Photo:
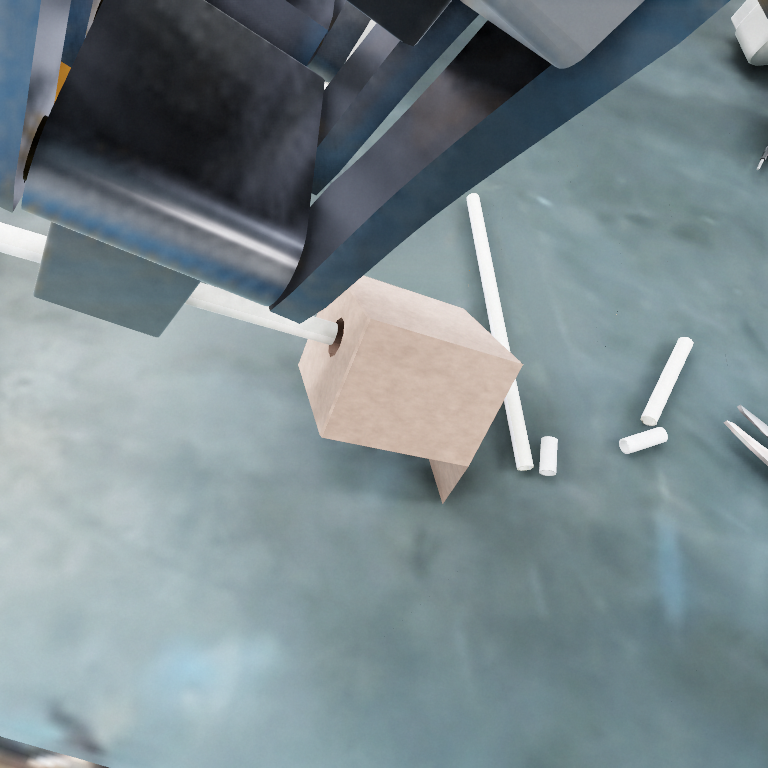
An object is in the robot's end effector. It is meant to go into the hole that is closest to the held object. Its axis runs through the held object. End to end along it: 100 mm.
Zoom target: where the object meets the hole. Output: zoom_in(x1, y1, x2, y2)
zoom_in(210, 240, 390, 420)
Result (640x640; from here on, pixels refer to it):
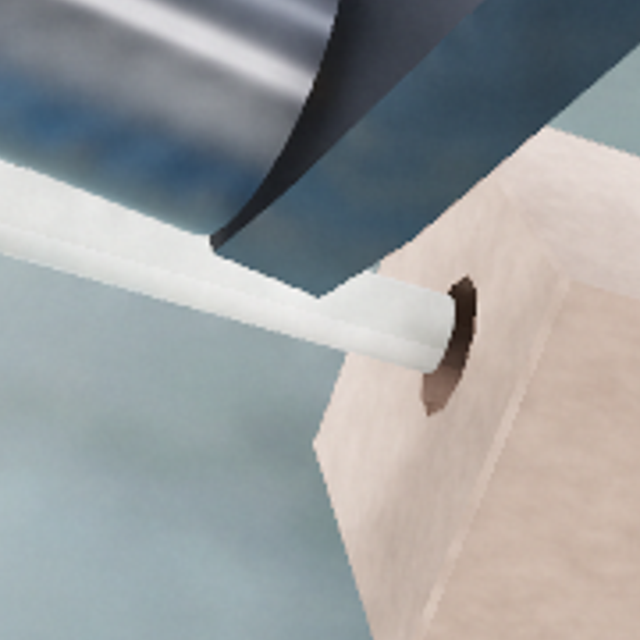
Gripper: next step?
It's lined up and straight, so push it straight in.
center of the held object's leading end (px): [438, 335]
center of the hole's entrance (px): [448, 346]
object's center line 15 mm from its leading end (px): [218, 271]
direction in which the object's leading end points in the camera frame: [0.89, 0.24, 0.39]
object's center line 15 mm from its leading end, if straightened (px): [218, 273]
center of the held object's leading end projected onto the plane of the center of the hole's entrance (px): [450, 338]
